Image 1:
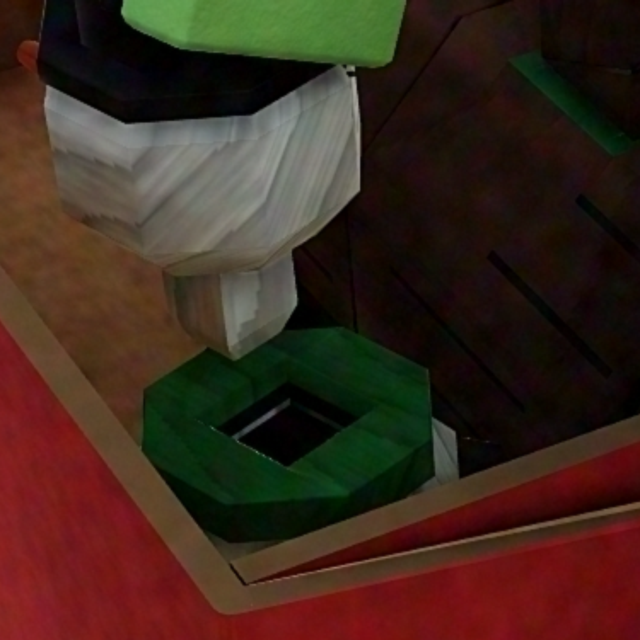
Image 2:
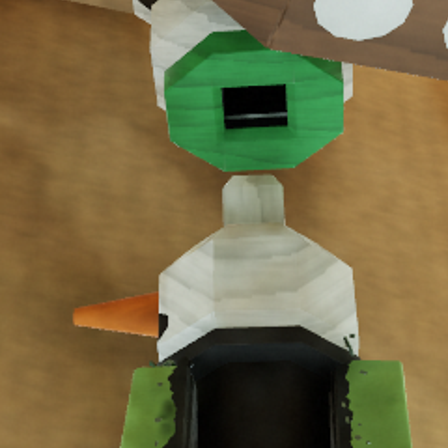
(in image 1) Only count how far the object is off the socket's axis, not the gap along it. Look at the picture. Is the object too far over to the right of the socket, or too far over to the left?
left
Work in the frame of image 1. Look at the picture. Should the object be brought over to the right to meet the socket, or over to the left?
right
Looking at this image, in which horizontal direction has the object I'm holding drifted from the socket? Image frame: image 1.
To the left.
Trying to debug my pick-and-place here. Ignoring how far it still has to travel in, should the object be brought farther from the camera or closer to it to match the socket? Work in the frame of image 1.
Farther
